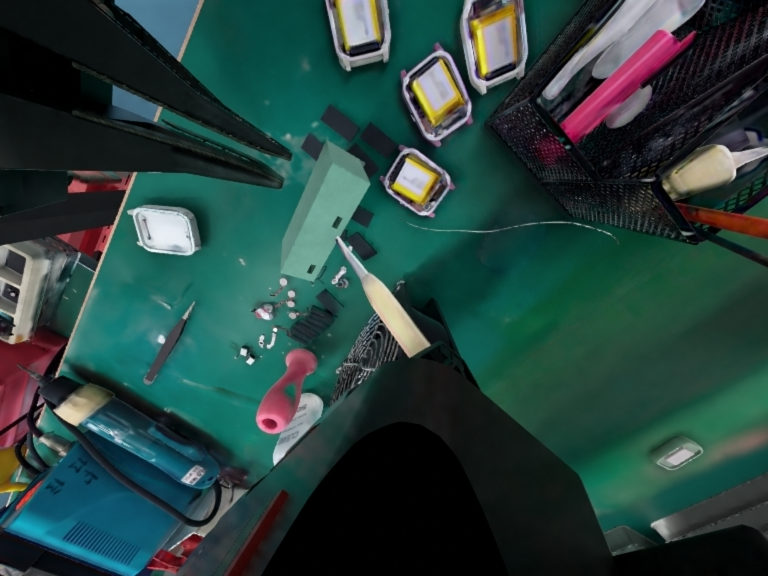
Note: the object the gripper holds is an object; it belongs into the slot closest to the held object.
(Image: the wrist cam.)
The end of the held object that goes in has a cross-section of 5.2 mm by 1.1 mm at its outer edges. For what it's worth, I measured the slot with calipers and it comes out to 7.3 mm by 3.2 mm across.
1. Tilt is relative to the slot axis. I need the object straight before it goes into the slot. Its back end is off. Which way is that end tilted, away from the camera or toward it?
Away from the camera.

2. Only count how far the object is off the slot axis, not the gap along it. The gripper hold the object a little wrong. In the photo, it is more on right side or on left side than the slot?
Left side

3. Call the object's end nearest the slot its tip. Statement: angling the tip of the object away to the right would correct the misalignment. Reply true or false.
true

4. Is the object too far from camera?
Yes

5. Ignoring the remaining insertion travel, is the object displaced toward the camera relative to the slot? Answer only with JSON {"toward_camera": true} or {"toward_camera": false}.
{"toward_camera": false}
